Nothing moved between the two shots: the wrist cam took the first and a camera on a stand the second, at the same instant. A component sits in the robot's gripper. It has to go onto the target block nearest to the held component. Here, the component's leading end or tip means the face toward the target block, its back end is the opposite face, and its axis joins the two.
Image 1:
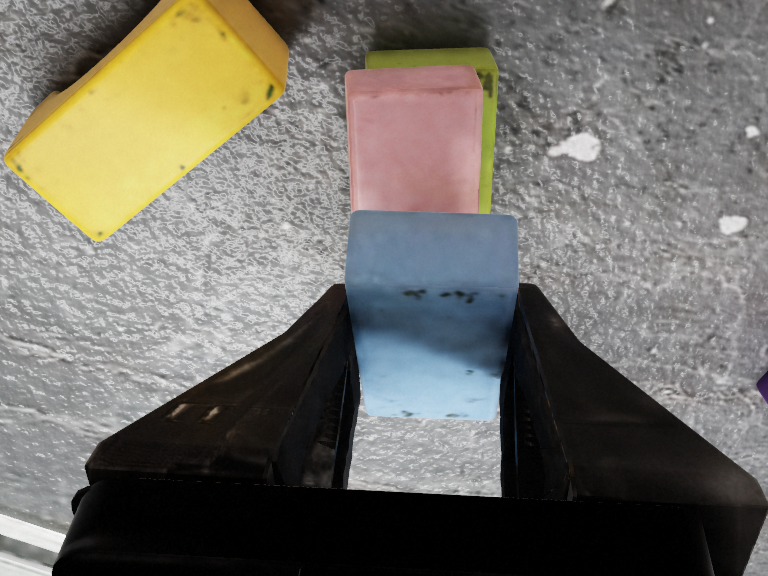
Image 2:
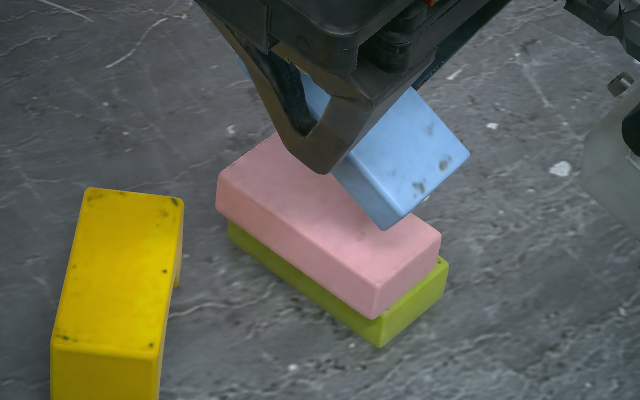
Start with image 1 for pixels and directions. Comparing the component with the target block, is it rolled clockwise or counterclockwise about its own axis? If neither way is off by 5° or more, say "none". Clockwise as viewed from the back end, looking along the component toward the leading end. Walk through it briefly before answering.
Across its leading end, its midline runs from [361, 291] to [505, 296]
Matched to the target block, that would run from [361, 290] to [505, 297]
So it's rolled about 1° counterclockwise
Final answer: none

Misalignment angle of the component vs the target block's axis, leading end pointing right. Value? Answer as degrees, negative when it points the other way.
+12

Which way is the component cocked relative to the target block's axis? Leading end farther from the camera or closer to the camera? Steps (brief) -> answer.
If it were straight, the component would be seen about 35° from end-on
It's seen about 61° from end-on
Its back end leans 61 - 35 = 26° farther from the camera, so its leading end points closer to the camera
Final answer: Closer

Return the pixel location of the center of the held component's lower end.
[432, 294]

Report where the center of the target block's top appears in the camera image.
[416, 215]

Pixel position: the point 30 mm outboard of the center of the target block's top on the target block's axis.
[431, 287]

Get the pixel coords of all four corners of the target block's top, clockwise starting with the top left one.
[345, 93], [485, 86], [476, 319], [357, 326]

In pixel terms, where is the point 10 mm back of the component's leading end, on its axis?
[431, 339]

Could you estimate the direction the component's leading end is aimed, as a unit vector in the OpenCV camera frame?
[0.06, -0.87, 0.48]

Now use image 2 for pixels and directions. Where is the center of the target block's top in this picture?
[329, 202]

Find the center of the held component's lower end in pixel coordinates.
[342, 118]

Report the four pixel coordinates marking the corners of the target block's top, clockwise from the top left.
[215, 172], [283, 124], [445, 232], [379, 288]

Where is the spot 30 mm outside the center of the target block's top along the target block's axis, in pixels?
[341, 125]

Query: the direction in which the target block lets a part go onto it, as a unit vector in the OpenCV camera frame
[-0.11, 0.70, 0.71]

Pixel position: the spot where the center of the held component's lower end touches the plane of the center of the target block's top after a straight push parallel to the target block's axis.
[329, 202]

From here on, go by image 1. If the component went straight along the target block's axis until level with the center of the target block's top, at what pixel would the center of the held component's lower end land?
[416, 215]

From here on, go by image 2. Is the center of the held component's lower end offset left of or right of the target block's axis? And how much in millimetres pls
0.1 mm left
